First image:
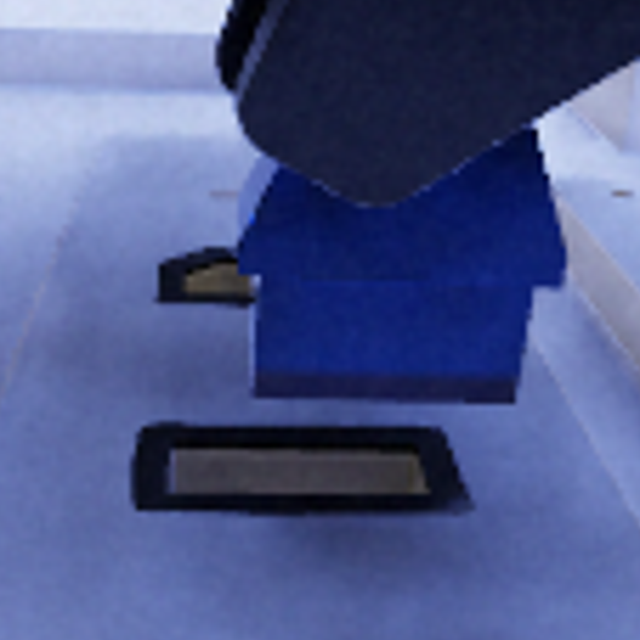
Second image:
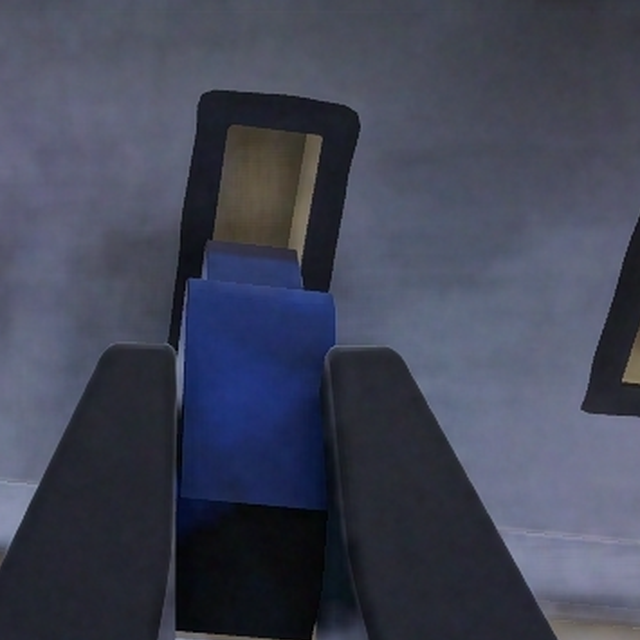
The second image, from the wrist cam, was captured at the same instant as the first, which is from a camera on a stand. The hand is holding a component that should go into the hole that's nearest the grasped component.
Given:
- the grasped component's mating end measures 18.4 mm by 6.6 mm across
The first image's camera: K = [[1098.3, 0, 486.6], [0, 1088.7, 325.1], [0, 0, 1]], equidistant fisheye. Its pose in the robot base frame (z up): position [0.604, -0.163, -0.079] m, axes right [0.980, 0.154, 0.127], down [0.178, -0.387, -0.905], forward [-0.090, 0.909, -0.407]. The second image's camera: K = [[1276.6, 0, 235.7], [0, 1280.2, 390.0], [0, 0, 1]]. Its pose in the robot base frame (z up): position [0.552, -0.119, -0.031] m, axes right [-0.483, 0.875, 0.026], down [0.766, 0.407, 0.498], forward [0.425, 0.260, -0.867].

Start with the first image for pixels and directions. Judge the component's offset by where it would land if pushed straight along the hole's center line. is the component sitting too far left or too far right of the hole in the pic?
too far right
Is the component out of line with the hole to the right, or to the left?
right
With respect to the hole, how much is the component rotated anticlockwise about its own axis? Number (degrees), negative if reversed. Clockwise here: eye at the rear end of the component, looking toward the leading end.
0
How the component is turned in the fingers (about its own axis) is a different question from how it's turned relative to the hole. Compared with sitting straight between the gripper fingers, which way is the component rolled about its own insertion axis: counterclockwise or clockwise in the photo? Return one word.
clockwise
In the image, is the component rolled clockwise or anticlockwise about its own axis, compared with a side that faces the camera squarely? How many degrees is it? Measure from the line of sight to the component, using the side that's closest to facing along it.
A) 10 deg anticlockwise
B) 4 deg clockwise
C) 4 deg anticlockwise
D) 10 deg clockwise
A
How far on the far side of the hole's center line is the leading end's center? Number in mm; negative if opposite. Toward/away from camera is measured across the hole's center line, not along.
-1
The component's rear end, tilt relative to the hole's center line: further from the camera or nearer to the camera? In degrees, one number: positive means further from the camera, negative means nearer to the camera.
1
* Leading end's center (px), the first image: [380, 379]
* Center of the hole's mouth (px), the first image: [297, 466]
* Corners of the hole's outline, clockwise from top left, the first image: [169, 438], [417, 442], [433, 494], [165, 492]
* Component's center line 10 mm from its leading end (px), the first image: [395, 248]
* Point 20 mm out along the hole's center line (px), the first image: [313, 214]
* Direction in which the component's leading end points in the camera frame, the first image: [-0.14, 0.91, 0.40]
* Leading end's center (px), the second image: [235, 356]
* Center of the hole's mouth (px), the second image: [258, 247]
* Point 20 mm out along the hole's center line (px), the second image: [270, 370]
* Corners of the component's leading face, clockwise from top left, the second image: [206, 239], [297, 249], [261, 461], [178, 453]
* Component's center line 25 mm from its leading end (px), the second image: [248, 565]
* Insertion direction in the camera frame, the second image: [-0.03, -0.50, 0.87]
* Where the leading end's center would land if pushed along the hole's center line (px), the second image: [232, 307]
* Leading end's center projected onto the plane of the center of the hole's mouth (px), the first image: [371, 476]
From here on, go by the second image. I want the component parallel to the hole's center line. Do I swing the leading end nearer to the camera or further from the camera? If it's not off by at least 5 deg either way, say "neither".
neither
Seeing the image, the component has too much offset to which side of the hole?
The left
